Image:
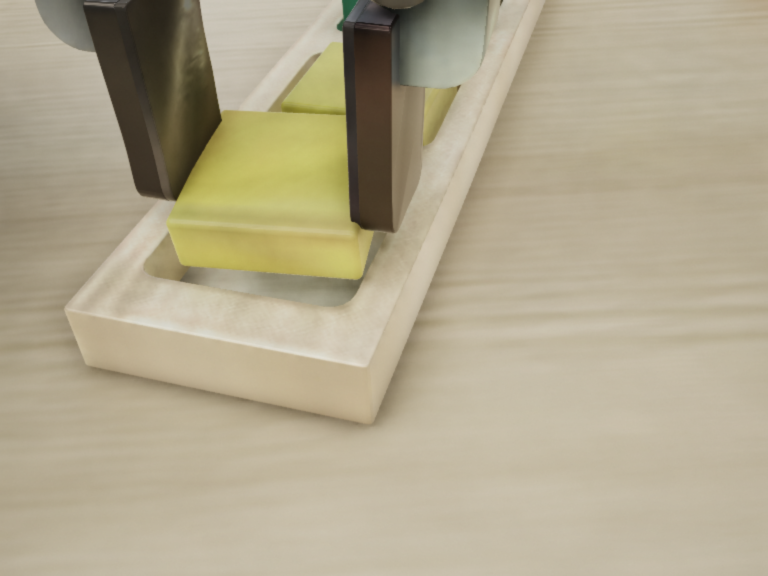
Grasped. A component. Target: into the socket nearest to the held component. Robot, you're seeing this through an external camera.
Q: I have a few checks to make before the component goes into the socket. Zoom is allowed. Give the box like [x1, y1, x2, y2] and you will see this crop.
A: [120, 0, 560, 440]
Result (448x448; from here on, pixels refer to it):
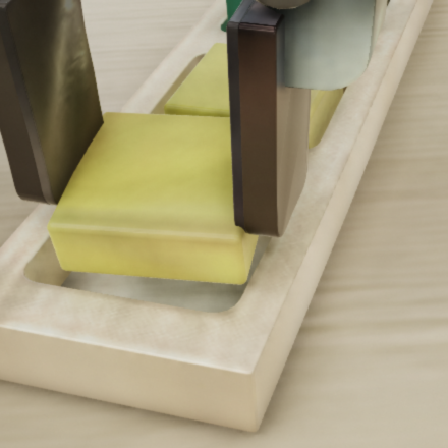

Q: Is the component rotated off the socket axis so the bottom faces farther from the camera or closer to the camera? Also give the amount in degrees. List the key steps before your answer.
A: Bottom at (175, 216)
10 mm back along its center line: (166, 172)
If it were straight, that would be at (168, 168)
The difference has a component of 3.4 px closer to the camera
At about 3.12 px/mm, that's 3.4 / 3.12 = 1.1 mm
Its back end leans asin(1.1 / 10) = 6° that way, so its bottom points farther from the camera
Answer: 6 deg farther

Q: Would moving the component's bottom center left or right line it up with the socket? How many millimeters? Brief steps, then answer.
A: Bottom at (175, 216), socket at (165, 227)
Gap along the axis ≈ 2.4 mm
Pushed straight in, it lands at (176, 226)
Its miss has a component of 11.4 px right
Scale that way ≈ 5.52 px/mm
Offset = 11.4 / 5.52 = 2.1 mm
Answer: 2.1 mm left

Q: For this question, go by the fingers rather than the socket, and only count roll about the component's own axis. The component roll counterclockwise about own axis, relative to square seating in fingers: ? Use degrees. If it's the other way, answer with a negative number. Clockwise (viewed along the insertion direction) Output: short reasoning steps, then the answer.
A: Across its bottom, its midline runs from (89, 210) to (263, 222)
Square in the fingers, that would run from (92, 204) to (261, 228)
So it's rolled about 6° counterclockwise
Answer: 6

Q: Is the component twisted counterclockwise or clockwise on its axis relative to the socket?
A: counterclockwise

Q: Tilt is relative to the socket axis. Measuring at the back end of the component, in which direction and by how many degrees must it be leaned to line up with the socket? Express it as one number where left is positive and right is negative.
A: -2°

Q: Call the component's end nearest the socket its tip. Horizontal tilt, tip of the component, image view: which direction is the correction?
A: Left

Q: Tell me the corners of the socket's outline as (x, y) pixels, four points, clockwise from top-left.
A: (112, 157), (299, 182), (232, 316), (14, 277)

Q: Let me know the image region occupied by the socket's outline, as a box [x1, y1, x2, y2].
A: [14, 157, 299, 316]

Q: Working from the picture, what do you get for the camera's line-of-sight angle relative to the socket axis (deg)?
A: 54

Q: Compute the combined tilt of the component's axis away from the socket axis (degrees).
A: 7
